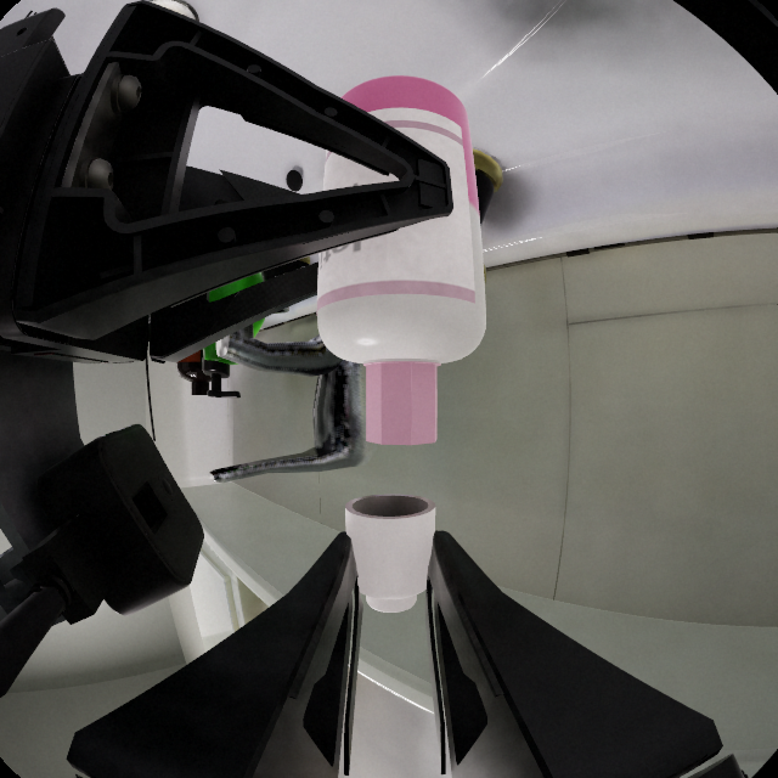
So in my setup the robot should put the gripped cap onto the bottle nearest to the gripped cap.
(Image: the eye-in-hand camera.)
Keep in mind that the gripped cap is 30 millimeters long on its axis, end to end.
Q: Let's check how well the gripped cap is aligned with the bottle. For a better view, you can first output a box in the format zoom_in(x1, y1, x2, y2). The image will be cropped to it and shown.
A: zoom_in(270, 360, 540, 630)
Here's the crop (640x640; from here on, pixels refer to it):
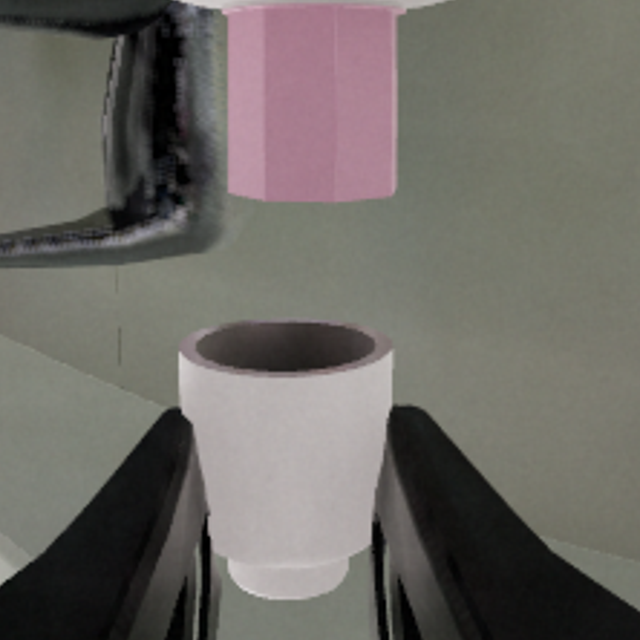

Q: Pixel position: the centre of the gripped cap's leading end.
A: [285, 344]

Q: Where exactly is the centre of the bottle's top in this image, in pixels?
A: [314, 191]

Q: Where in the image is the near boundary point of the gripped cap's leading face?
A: [283, 377]

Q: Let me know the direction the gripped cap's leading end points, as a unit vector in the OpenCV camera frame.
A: [-0.01, -1.00, 0.03]

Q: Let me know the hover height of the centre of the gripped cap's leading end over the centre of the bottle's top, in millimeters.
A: 17.1 mm

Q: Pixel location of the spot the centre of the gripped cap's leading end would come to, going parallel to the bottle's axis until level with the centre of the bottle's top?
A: [284, 192]

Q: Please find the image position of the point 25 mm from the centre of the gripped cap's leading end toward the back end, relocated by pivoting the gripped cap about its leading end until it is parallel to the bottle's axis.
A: [286, 539]

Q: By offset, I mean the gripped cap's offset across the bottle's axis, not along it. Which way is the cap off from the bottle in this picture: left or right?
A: left

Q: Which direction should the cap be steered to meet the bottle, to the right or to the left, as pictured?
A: It should be steered to the right.

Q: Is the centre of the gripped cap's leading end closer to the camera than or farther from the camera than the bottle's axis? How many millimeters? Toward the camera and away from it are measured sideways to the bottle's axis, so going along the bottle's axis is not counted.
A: Hard to tell from this view: somewhere between 9.0 mm closer and 3.0 mm farther. I'd look again from closer, or from another side.
